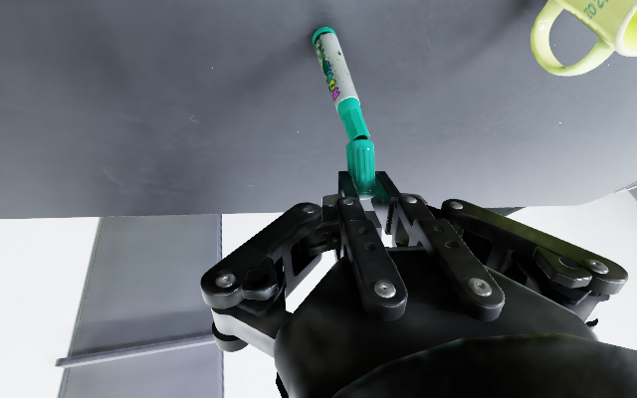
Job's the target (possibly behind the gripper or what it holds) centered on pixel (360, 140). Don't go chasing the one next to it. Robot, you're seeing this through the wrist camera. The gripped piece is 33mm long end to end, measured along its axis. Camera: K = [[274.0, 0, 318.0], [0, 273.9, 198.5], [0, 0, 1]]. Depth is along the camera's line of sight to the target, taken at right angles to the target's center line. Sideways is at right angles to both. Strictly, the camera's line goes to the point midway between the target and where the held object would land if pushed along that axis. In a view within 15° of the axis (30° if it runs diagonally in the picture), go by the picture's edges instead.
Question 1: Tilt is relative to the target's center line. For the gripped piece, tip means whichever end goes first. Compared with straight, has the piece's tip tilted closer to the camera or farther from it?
Closer to the camera.
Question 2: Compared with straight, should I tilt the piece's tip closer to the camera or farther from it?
Farther from the camera.
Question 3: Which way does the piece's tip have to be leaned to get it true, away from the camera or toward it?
Away
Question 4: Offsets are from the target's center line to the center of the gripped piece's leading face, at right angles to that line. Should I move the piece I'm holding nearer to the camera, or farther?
I should move it farther.
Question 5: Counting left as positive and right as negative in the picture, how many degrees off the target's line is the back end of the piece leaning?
14°
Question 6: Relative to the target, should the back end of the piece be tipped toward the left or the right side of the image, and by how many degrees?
Toward the right side, 14 degrees
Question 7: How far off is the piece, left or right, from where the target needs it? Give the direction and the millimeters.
1.5 mm left
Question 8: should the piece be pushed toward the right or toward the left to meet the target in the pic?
toward the right
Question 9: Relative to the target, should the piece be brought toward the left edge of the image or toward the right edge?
It should be brought toward the right edge.
